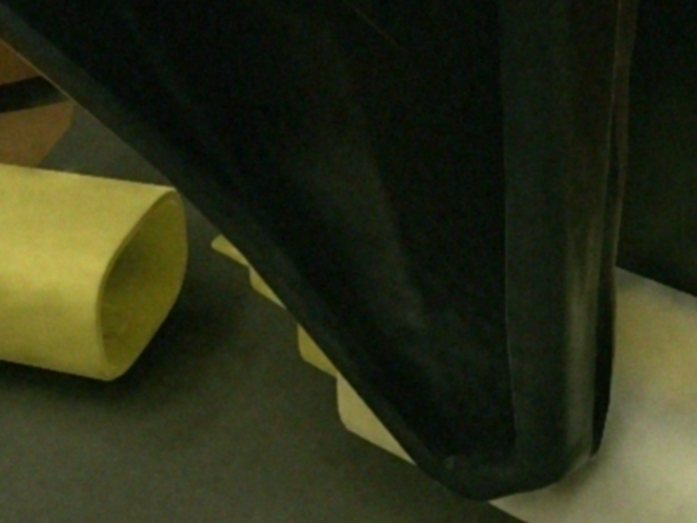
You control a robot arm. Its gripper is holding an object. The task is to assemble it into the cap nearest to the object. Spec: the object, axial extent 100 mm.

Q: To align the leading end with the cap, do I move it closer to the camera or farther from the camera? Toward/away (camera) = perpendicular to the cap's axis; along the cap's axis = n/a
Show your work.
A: Leading end at x=227, y=235, cap at x=144, y=281
Gap along the axis ≈ 11.7 mm
Pushed straight in, it lands at x=120, y=219
Its miss has a component of 34.4 px closer to the camera
Scale that way ≈ 3.79 px/mm
Offset = 34.4 / 3.79 = 9.1 mm
Answer: farther

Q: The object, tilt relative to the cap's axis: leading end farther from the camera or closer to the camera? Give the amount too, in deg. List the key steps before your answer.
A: If it were straight, the object would be seen about 71° from end-on
It's seen about 54° from end-on
Its rear end leans 71 - 54 = 17° closer to the camera, so its leading end points farther from the camera
Answer: farther, 17°

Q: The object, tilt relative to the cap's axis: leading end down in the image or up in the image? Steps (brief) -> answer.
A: Leading end at x=227, y=235
30 mm back along its center line: x=483, y=349
If it were straight, that would be at x=528, y=282
The difference has a component of 73.0 px down in the image
At about 11.14 px/mm, that's 73.0 / 11.14 = 6.6 mm
Its rear end leans asin(6.6 / 30) = 13° that way, so its leading end points up in the image
Answer: up
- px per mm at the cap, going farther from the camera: 3.6
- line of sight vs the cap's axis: 67°
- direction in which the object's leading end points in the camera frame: [-0.77, -0.31, 0.55]
